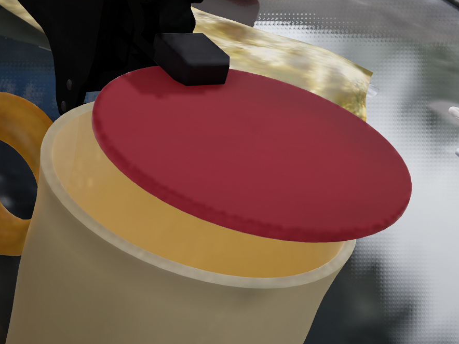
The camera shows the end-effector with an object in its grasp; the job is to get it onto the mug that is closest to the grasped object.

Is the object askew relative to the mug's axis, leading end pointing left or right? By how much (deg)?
3 degrees right
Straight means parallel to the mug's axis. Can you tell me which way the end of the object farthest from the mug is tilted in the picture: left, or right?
Left
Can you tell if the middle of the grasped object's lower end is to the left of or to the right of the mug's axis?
Right
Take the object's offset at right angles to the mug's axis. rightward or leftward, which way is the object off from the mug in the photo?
rightward
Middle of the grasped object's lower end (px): (253, 145)
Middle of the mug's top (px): (205, 174)
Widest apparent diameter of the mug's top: 328 px
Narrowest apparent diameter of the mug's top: 164 px
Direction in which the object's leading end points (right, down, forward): [-0.24, 0.85, 0.46]
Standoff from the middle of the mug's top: 14 mm
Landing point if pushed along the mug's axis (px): (237, 186)
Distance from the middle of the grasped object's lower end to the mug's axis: 10 mm
